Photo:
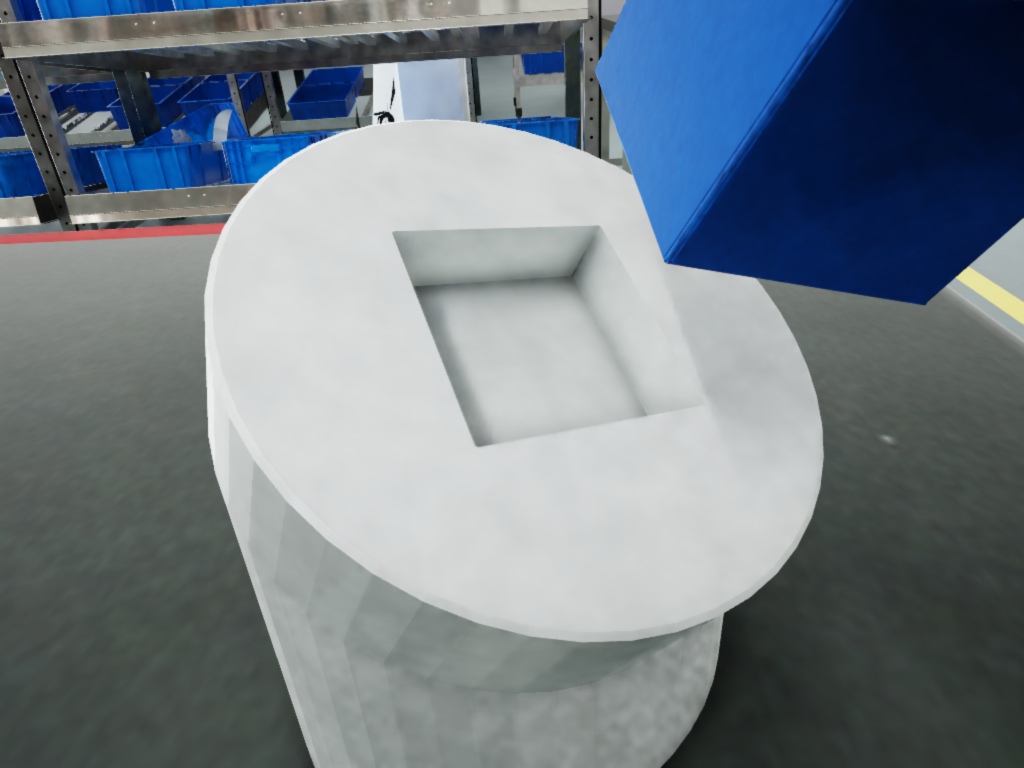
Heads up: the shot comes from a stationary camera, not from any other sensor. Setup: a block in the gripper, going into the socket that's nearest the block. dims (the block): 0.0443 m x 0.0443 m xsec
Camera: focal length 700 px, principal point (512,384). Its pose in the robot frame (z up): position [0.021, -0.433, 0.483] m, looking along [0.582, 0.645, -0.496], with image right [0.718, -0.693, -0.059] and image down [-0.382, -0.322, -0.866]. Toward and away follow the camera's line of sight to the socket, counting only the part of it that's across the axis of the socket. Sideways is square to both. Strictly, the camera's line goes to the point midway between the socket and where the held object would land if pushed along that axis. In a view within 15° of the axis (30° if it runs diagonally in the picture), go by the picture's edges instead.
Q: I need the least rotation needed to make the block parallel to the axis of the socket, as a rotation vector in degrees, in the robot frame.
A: [0, -1, 0]
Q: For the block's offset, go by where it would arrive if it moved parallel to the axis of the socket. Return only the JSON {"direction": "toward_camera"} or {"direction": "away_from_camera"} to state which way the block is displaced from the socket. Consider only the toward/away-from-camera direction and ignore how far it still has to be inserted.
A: {"direction": "away_from_camera"}
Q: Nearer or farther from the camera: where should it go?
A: nearer
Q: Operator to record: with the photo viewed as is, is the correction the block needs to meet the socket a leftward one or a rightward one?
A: Leftward
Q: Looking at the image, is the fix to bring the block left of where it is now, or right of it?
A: The fix is to bring it left.
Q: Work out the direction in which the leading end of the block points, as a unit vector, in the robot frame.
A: [-0.01, 0.52, -0.86]
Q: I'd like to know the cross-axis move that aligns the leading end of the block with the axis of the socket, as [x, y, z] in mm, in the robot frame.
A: [-19.7, 8.2, 5.0]
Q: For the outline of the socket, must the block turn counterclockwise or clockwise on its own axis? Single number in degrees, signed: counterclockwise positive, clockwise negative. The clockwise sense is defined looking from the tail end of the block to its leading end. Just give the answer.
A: +14
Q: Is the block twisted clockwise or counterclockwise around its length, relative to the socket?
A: Clockwise
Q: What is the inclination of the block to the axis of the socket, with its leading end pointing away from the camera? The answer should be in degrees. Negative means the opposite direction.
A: -1
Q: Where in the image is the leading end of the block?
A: (751,182)
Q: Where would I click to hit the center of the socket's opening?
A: (548,318)
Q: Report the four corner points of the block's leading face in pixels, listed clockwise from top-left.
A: (593,68), (811,125), (926,306), (663,264)
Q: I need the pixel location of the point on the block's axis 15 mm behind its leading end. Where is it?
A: (814,95)
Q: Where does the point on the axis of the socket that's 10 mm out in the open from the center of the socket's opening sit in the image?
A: (569,279)
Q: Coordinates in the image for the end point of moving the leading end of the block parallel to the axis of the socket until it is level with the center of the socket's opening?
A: (652,319)
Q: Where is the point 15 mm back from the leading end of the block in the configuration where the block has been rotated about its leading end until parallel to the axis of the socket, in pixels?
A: (814,95)
